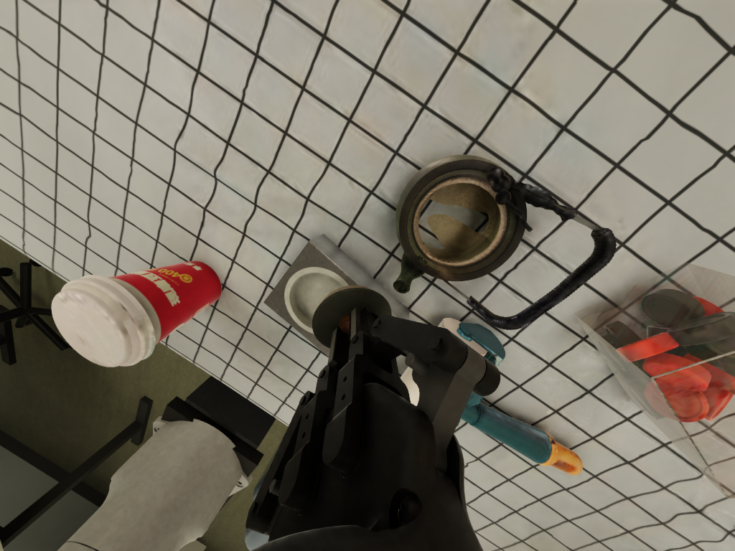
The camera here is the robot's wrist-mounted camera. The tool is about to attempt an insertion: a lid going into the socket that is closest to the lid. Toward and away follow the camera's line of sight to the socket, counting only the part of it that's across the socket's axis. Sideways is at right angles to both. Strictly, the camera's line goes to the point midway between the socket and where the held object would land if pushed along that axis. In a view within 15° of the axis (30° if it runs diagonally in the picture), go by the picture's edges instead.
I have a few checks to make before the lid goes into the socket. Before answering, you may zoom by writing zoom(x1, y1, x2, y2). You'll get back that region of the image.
zoom(270, 170, 540, 440)
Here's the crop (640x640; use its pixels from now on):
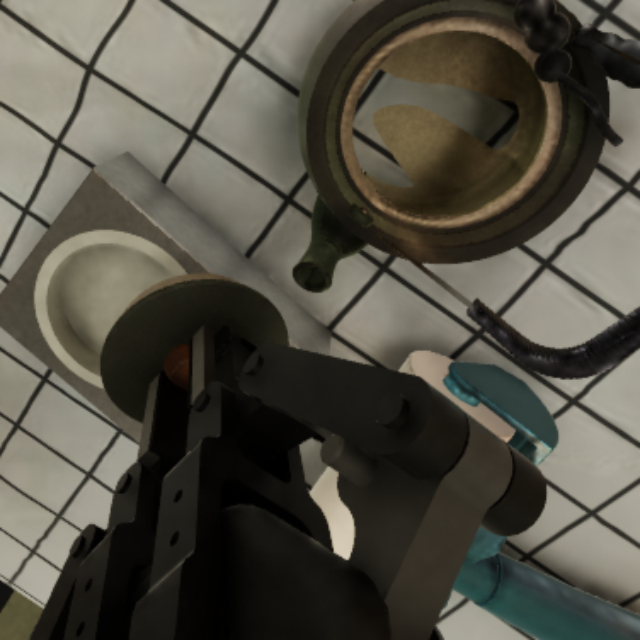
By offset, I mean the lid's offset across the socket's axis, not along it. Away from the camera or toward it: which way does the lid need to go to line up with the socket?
away
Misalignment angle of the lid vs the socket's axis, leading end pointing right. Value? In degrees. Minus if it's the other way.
-26
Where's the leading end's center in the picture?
(191, 337)
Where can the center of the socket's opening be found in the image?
(117, 316)
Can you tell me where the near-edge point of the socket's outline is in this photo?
(156, 260)
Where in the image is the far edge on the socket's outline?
(82, 366)
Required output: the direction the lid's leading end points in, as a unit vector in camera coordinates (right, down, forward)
[-0.22, -0.50, 0.84]
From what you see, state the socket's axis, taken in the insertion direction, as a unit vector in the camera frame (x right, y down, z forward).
[0.21, -0.34, 0.92]
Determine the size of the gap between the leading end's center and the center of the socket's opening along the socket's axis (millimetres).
27.7 mm
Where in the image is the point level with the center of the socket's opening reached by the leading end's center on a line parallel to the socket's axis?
(211, 302)
